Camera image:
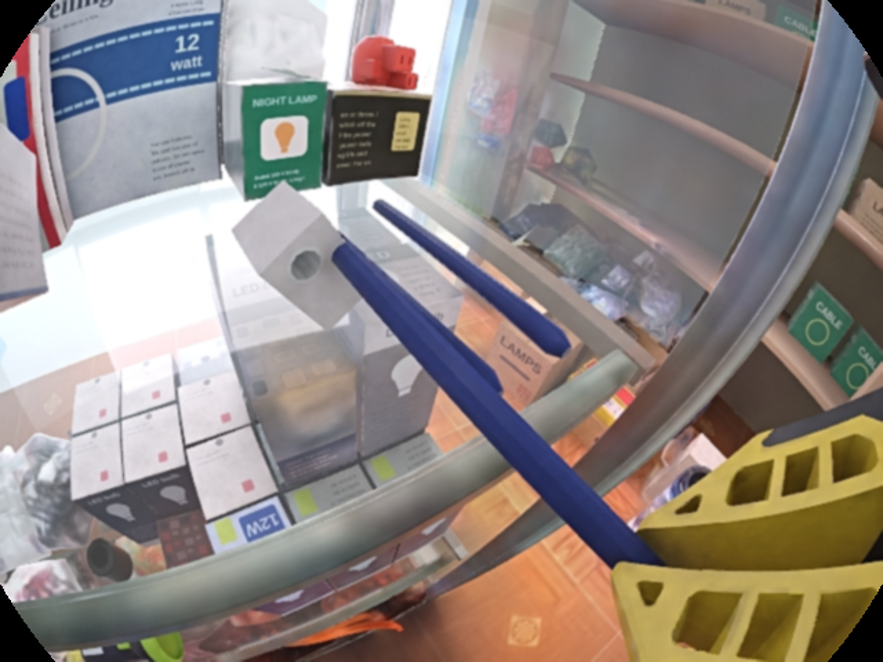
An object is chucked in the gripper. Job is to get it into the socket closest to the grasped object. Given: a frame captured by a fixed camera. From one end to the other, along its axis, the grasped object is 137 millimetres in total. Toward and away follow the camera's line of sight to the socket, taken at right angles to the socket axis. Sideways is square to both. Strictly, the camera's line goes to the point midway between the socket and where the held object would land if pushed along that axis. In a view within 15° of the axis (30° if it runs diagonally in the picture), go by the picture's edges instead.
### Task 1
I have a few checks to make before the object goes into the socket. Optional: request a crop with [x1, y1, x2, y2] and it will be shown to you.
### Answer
[240, 180, 400, 340]
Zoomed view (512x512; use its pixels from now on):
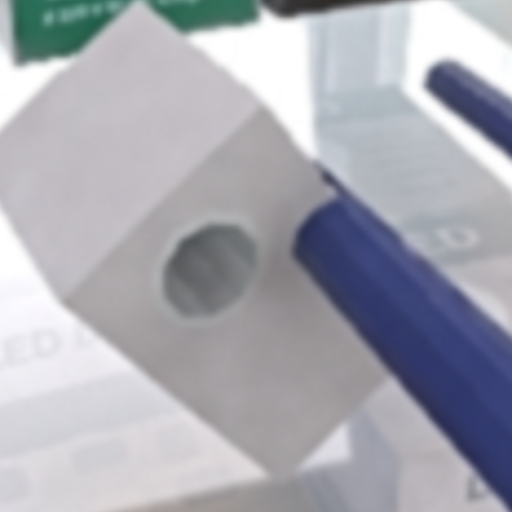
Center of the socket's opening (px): (210, 271)
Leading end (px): (329, 233)
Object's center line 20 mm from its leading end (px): (456, 374)
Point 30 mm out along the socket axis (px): (388, 467)
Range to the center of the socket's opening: 10.1 cm
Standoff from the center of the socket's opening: 2 mm
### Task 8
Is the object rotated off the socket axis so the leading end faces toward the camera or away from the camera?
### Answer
Toward
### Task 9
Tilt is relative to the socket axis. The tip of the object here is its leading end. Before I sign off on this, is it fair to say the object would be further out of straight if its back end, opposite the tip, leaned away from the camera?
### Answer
Yes
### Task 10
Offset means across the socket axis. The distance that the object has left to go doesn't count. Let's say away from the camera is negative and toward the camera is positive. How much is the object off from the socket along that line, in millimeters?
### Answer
-5 mm
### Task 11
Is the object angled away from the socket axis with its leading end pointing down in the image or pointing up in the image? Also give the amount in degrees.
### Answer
Up, 4°
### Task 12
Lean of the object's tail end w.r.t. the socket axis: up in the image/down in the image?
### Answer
Down
